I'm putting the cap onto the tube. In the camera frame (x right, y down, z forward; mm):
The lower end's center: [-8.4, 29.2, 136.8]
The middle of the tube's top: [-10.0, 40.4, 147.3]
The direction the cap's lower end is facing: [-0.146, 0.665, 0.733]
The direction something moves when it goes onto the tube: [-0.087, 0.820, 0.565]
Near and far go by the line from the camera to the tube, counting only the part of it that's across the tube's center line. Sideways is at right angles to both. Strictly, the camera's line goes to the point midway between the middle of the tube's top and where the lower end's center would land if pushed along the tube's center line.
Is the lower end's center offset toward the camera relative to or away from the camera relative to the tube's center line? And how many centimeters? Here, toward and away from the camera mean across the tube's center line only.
toward, 0.2 cm
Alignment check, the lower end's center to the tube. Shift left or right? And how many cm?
0.0 cm
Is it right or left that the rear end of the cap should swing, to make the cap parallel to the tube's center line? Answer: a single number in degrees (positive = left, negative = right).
3.6
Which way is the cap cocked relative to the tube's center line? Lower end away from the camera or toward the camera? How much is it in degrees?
away, 13.1 deg
